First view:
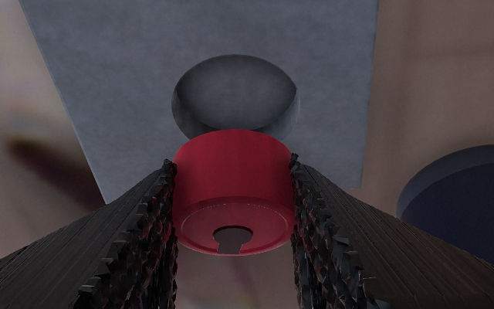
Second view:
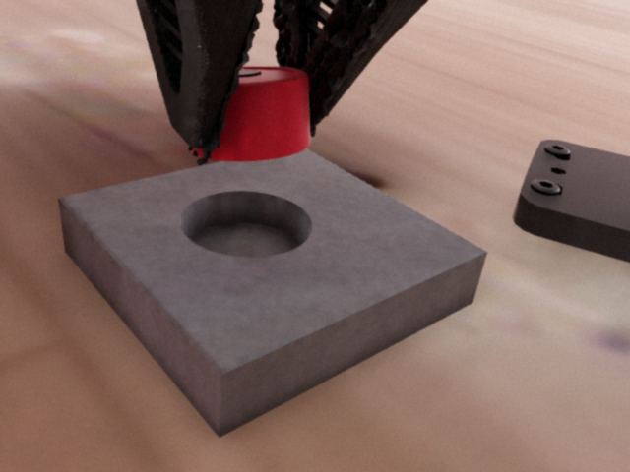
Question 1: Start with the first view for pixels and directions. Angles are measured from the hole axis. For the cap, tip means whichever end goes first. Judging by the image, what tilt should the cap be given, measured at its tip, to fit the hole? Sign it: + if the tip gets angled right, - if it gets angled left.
2°
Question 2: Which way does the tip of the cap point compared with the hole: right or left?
Left
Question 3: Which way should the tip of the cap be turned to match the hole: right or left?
Right
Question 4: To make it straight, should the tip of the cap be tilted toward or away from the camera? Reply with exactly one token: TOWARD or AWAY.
AWAY
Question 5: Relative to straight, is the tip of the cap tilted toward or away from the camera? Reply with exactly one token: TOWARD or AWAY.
TOWARD
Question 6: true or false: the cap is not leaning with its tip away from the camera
true
